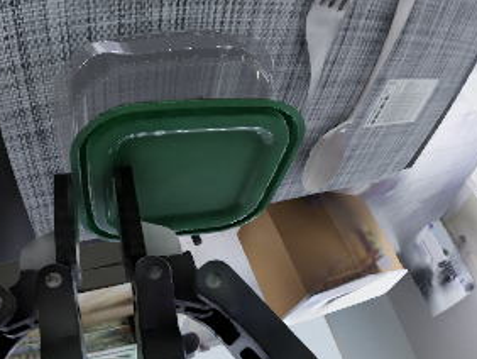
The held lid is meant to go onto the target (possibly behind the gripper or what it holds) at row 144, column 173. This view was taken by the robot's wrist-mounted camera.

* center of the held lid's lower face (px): (183, 174)
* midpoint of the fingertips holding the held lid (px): (93, 184)
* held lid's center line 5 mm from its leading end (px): (186, 184)
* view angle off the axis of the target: 49.6°
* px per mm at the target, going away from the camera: 1.6
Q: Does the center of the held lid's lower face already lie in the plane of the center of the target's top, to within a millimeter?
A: no
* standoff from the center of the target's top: 11.7 mm
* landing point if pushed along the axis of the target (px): (175, 154)
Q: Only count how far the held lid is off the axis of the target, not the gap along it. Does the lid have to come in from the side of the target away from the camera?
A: Yes
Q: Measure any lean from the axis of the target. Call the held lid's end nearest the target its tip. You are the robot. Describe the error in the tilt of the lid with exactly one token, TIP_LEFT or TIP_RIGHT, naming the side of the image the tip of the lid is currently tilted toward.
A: TIP_RIGHT
